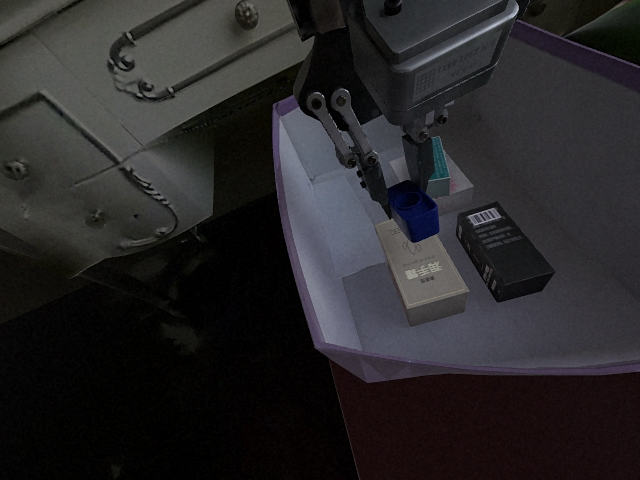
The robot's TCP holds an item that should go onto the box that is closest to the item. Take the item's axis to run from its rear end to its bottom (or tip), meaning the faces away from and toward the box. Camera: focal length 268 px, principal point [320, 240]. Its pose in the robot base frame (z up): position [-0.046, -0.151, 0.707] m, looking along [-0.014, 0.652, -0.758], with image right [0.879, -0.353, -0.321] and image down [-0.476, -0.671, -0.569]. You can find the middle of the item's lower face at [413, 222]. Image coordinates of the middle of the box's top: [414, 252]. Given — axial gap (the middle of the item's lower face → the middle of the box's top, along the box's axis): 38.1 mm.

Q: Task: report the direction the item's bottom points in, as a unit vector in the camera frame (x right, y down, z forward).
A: [0.39, 0.70, 0.60]
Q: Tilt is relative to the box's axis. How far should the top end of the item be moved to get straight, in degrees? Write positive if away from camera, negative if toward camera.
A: -11°
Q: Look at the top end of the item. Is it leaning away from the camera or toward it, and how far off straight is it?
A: Away from the camera, 11 degrees
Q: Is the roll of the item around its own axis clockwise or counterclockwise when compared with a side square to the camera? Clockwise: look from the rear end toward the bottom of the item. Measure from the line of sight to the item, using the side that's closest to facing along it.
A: Counterclockwise
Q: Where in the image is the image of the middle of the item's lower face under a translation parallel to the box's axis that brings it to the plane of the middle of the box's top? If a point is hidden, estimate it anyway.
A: [415, 248]
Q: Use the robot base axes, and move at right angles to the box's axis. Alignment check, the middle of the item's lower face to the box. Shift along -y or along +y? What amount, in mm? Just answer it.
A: 3.3 mm -y
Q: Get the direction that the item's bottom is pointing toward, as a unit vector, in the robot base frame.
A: [0.00, -0.21, -0.98]
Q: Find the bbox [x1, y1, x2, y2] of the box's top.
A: [374, 207, 469, 308]
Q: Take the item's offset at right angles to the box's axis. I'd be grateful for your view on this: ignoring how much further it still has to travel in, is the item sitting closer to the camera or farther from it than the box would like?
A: farther
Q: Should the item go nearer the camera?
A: Yes
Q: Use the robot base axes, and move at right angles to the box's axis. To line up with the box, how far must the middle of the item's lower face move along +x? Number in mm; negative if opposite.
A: -2.9
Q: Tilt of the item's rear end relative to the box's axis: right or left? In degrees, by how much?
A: 6° left
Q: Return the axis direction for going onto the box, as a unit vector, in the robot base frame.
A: [0.00, 0.00, -1.00]
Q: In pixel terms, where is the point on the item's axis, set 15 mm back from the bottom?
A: [409, 208]
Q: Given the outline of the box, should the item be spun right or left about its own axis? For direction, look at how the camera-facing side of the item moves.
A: Left
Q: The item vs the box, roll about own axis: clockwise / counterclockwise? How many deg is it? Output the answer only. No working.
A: 6° counterclockwise
